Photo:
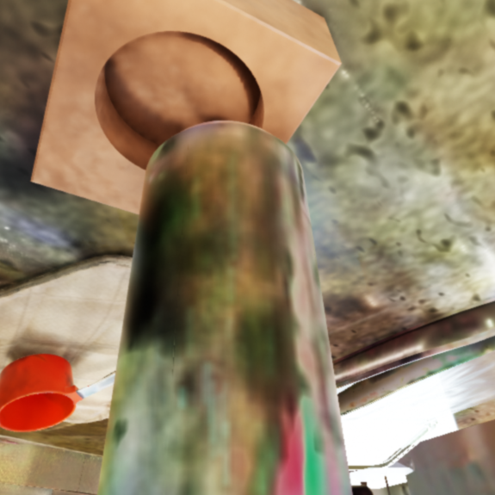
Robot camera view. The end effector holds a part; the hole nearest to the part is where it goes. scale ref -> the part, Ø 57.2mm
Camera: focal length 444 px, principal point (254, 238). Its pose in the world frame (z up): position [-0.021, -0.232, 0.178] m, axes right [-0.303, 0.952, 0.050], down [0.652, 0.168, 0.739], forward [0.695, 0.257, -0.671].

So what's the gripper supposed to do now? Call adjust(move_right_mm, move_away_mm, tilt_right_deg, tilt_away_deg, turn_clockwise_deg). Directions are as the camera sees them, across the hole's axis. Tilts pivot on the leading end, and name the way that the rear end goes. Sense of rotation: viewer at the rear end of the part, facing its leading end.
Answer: adjust(-16.9, -16.9, 0, -5, 0)
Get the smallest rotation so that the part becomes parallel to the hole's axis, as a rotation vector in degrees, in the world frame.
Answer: [1, -5, 0]
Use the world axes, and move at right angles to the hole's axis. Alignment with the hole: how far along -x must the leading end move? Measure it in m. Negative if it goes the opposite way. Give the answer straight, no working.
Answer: 0.0134
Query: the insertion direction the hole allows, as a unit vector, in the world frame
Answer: [0.00, 0.00, -1.00]
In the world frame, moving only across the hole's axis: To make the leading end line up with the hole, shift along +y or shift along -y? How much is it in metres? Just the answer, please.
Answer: -y, 0.0197 m
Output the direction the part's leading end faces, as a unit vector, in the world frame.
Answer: [-0.09, -0.02, -1.00]
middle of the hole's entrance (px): (181, 115)
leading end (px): (225, 173)
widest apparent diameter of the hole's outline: 172 px
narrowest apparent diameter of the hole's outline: 145 px
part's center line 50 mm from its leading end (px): (225, 288)
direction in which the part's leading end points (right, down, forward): [-0.04, -0.80, 0.60]
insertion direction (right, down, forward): [-0.05, -0.74, 0.67]
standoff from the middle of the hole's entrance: 0.0101 m
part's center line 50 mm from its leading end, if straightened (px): (226, 280)
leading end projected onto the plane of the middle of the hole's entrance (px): (225, 156)
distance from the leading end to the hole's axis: 0.0238 m
